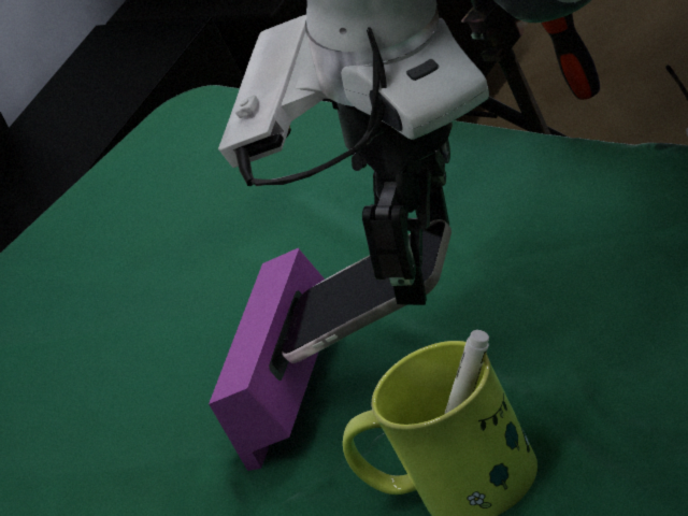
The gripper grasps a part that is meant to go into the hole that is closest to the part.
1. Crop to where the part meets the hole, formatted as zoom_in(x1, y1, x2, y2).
zoom_in(190, 180, 480, 470)
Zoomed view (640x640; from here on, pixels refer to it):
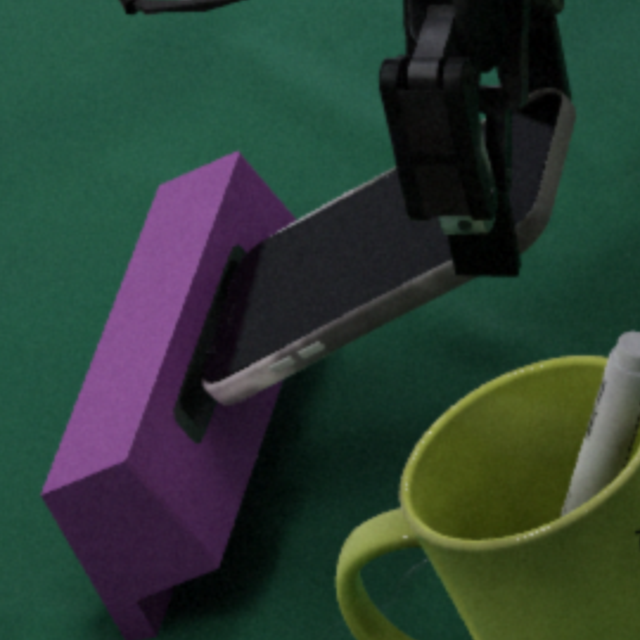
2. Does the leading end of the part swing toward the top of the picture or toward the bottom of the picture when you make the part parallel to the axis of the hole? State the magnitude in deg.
up, 4°
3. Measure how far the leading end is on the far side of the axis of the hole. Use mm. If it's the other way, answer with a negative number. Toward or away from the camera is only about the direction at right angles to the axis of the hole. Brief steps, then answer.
Leading end at (226, 333), hole at (218, 343)
Gap along the axis ≈ 3.0 mm
Pushed straight in, it lands at (219, 336)
Its miss has a component of 3.8 px further from the camera
Scale that way ≈ 1.63 px/mm
Offset = 3.8 / 1.63 = 2.3 mm
So: 2.3
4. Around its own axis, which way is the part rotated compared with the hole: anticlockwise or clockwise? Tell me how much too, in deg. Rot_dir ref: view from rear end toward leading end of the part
anticlockwise, 2°
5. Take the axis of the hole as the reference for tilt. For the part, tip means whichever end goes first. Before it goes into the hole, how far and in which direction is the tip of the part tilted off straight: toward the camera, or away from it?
3° away from the camera
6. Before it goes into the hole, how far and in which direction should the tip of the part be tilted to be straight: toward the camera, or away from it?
3° toward the camera
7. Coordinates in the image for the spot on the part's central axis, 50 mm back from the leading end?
(334, 277)
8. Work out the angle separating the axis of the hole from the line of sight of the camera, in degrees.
57°
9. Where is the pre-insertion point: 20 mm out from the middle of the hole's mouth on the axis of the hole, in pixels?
(264, 324)
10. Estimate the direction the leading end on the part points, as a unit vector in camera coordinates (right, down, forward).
[-0.73, 0.39, 0.56]
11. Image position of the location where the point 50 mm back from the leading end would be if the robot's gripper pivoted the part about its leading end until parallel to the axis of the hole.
(342, 284)
